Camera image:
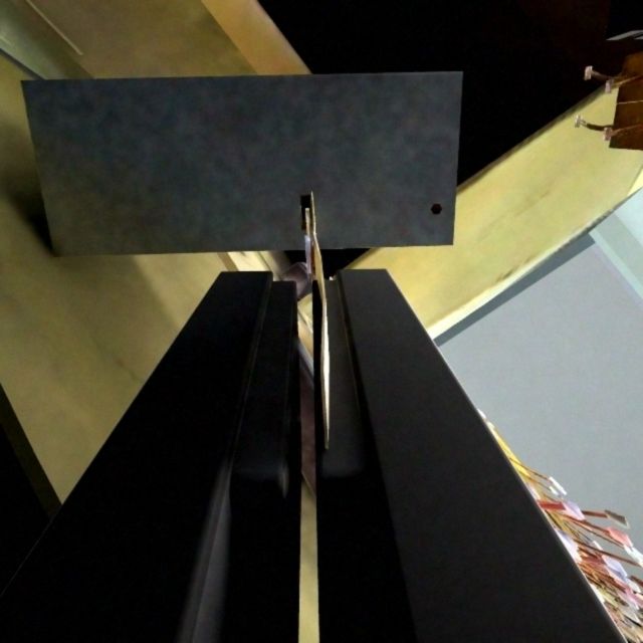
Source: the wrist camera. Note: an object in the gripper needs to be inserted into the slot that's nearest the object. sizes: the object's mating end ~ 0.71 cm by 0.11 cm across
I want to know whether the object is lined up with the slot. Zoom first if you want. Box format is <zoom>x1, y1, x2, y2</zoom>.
<zoom>250, 160, 360, 270</zoom>
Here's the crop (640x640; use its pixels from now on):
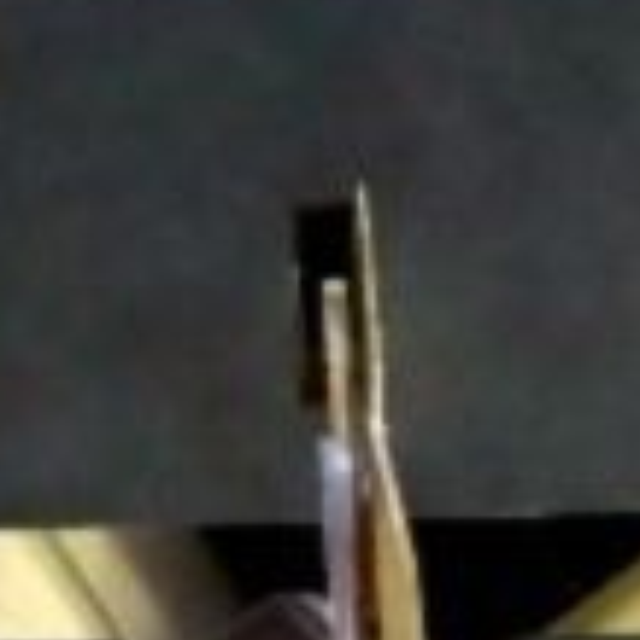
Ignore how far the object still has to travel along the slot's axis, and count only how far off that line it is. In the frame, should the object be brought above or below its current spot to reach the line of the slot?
Above
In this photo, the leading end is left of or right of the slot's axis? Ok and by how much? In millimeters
right, 0.3 mm
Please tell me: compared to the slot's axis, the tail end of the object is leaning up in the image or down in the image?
down
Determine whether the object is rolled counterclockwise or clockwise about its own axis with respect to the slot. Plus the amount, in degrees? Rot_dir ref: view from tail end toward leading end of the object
counterclockwise, 1.7 degrees
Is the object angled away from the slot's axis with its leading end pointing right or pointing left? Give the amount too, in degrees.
left, 0.3 degrees
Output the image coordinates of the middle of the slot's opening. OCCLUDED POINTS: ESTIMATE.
(330, 306)
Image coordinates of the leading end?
(337, 351)
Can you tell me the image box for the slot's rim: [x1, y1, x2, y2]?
[294, 211, 364, 400]
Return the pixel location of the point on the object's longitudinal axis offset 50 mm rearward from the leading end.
(359, 618)
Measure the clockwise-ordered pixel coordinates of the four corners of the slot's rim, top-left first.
(294, 213), (359, 211), (364, 398), (301, 400)
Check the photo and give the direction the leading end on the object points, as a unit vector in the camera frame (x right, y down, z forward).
[-0.04, -0.37, 0.93]
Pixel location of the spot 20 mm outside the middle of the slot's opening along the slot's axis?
(333, 341)
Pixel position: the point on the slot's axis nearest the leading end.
(330, 310)
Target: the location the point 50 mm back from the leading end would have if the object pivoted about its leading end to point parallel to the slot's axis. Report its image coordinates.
(350, 492)
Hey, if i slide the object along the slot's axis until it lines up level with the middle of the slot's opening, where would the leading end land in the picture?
(337, 346)
